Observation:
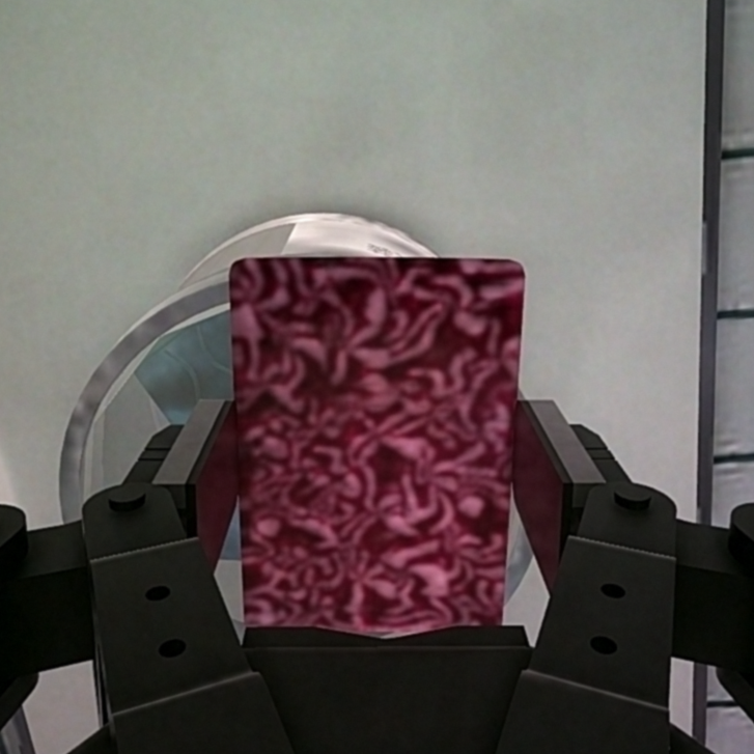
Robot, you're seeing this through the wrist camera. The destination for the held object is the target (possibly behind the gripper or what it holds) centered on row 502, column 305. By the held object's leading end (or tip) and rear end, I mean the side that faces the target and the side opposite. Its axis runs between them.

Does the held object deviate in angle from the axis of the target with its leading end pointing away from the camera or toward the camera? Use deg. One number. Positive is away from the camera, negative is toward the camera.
-1

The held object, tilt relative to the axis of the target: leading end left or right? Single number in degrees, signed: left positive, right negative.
0

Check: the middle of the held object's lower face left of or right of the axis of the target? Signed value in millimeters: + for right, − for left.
+14

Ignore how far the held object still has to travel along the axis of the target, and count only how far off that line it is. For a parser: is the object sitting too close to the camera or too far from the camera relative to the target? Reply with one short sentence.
It is too close to the camera.

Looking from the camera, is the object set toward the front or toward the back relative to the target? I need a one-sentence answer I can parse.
It is set toward the front.
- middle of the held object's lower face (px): (372, 457)
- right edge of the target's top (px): (546, 511)
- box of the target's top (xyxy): [63, 268, 545, 698]
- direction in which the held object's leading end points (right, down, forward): [-0.02, -0.28, 0.96]

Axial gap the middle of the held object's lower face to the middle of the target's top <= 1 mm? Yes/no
yes
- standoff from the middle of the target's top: 1 mm
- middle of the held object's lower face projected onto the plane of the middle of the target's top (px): (372, 455)
